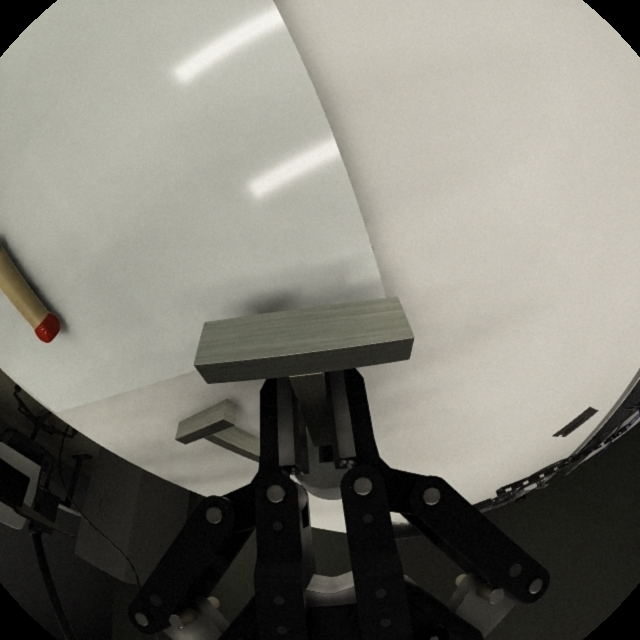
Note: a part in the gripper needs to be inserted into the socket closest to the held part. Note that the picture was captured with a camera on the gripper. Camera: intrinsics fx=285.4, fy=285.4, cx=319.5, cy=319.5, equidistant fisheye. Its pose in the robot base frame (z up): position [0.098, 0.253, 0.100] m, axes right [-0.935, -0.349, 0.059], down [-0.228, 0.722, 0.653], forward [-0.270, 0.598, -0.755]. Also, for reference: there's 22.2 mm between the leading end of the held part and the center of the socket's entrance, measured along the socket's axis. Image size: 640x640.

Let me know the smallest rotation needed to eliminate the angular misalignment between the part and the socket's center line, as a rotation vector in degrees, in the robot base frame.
[4, 2, 2]
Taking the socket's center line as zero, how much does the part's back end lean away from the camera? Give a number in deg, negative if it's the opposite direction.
-4
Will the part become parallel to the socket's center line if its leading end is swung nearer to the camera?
Yes
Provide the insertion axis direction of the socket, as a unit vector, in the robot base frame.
[-0.47, 0.88, 0.00]
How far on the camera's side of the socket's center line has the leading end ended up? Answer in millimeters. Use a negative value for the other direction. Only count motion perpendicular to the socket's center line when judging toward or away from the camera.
1
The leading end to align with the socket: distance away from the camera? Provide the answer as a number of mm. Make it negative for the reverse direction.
1
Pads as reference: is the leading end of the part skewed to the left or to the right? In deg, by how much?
1° right
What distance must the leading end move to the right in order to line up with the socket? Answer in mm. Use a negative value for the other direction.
0
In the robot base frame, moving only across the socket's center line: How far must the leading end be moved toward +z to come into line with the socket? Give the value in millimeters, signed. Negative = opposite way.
-1
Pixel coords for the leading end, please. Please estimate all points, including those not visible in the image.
(323, 429)
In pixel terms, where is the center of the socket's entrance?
(328, 446)
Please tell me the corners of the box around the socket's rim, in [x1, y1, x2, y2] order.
[317, 430, 340, 462]
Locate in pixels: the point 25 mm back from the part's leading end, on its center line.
(317, 405)
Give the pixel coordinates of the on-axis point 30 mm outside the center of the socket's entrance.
(321, 420)
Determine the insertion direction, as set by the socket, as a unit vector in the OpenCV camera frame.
[0.13, 0.74, 0.65]
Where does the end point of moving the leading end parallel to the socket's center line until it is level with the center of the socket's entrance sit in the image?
(328, 447)
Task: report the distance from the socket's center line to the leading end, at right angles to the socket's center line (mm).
1
